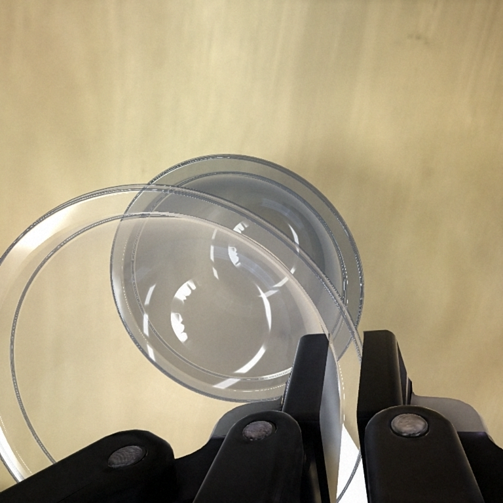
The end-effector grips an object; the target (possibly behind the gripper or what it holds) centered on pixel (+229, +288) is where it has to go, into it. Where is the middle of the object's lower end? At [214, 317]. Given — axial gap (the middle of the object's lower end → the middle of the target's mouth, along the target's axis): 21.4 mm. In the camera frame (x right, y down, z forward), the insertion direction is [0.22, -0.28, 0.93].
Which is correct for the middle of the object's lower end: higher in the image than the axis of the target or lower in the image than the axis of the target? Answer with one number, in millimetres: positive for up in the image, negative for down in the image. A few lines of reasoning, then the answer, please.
Leading end at [214, 317], target at [229, 288]
Gap along the axis ≈ 21.4 mm
Pushed straight in, it lands at [231, 295]
Its miss has a component of 6.6 px down in the image
Scale that way ≈ 2.53 px/mm
Offset = 6.6 / 2.53 = 2.6 mm
Answer: -2.6

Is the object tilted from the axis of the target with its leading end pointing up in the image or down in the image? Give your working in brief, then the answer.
Leading end at [214, 317]
50 mm back along its center line: [160, 388]
If it were straight, that would be at [154, 400]
The difference has a component of 12.4 px up in the image
At about 3.68 px/mm, that's 12.4 / 3.68 = 3.4 mm
Its rear end leans asin(3.4 / 50) = 4° that way, so its leading end points down in the image
Answer: down

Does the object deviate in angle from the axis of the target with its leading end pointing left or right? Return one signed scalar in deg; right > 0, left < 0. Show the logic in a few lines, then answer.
Leading end at [214, 317]
50 mm back along its center line: [160, 388]
If it were straight, that would be at [154, 400]
The difference has a component of 7.2 px right
At about 3.94 px/mm, that's 7.2 / 3.94 = 1.8 mm
Its rear end leans asin(1.8 / 50) = 2° that way, so its leading end points left
Answer: -2

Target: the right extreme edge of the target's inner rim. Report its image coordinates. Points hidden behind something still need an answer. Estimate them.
[346, 297]

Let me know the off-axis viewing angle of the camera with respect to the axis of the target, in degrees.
26

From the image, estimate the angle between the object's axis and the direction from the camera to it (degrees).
25

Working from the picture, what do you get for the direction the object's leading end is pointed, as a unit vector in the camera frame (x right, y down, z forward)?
[0.19, -0.21, 0.96]

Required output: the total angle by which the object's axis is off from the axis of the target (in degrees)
4
